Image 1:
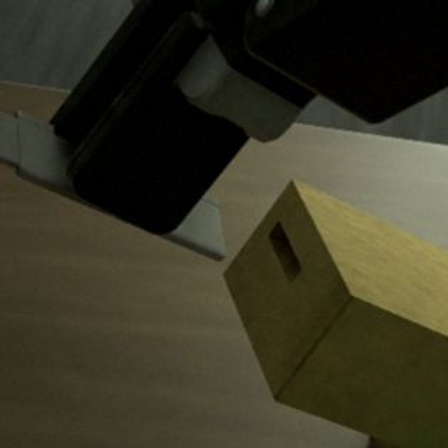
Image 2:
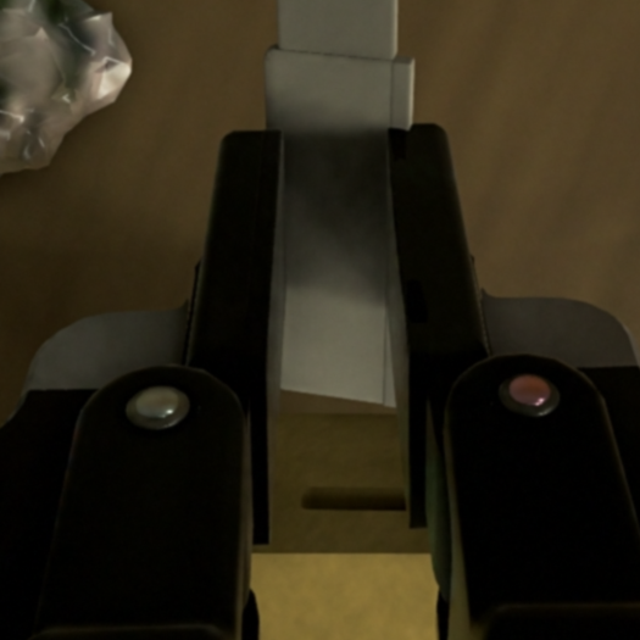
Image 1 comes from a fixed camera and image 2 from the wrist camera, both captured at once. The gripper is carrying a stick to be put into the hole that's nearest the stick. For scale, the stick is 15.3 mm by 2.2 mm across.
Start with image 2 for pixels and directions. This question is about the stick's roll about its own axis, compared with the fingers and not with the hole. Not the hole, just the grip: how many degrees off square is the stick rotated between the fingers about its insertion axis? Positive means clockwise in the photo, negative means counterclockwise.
15°
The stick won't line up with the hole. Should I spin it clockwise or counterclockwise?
Spin it 13° counterclockwise.
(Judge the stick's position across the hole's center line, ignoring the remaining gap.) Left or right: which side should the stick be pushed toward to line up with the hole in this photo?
right
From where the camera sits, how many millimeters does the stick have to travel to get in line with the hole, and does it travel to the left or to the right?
4 mm, to the right
